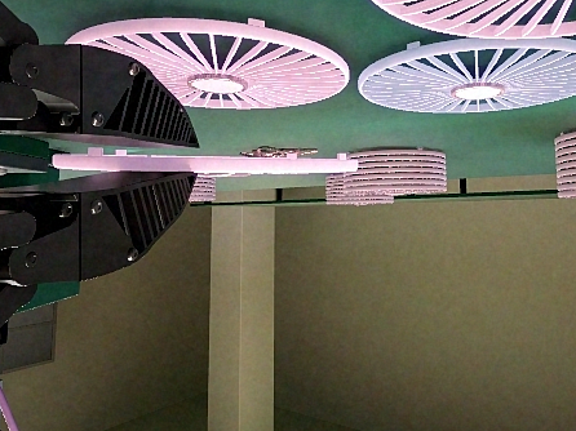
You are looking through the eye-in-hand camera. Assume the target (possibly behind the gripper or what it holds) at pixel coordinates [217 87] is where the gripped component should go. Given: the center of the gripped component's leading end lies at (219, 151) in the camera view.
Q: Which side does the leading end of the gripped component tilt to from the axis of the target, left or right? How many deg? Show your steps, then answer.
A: Leading end at (219, 151)
10 mm back along its center line: (219, 170)
If it were straight, that would be at (219, 170)
The difference has a component of 0.0 px right
At about 2.07 px/mm, that's 0.0 / 2.07 = 0.0 mm
Its rear end leans asin(0.0 / 10) = 0° that way
Answer: 0°

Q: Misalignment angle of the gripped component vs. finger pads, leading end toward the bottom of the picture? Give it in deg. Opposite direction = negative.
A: -89

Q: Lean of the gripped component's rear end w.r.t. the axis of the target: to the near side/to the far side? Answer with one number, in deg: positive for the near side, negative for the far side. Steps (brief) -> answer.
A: If it were straight, the gripped component would be seen about 83° from end-on
It's seen about 90° from end-on
Its rear end leans 90 - 83 = 7° to the far side, so its leading end points to the near side
Answer: -7

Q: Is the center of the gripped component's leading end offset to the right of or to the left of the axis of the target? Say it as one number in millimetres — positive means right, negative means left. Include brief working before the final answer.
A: Leading end at (219, 151), target at (217, 87)
Gap along the axis ≈ 36.3 mm
Pushed straight on, it lands at (220, 81)
Its miss has a component of 3.0 px right
Scale that way ≈ 1.99 px/mm
Offset = 3.0 / 1.99 = 1.5 mm
Answer: 1.5
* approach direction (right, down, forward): [-0.02, -0.99, 0.11]
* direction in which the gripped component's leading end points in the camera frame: [0.02, -1.00, -0.01]
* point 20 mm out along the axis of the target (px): (216, 123)
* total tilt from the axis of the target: 7°
